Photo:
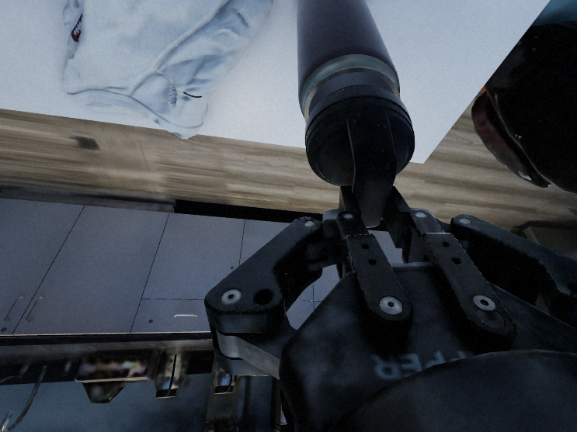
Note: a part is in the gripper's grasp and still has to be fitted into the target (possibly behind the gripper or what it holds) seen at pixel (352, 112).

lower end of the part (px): (355, 125)
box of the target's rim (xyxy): [308, 72, 395, 143]
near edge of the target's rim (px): (343, 73)
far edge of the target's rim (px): (358, 142)
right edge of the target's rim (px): (396, 101)
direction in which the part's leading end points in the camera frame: [-0.04, -0.78, 0.63]
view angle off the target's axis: 39 deg
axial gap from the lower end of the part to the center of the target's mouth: 17 mm
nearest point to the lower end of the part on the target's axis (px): (354, 126)
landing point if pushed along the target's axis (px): (352, 111)
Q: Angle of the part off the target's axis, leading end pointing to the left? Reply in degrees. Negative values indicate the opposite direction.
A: -2
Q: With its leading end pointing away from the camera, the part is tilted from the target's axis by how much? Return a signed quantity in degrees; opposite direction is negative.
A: 1
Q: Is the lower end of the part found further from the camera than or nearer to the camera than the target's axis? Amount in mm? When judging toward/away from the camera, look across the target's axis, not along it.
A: 1 mm nearer
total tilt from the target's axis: 2 deg
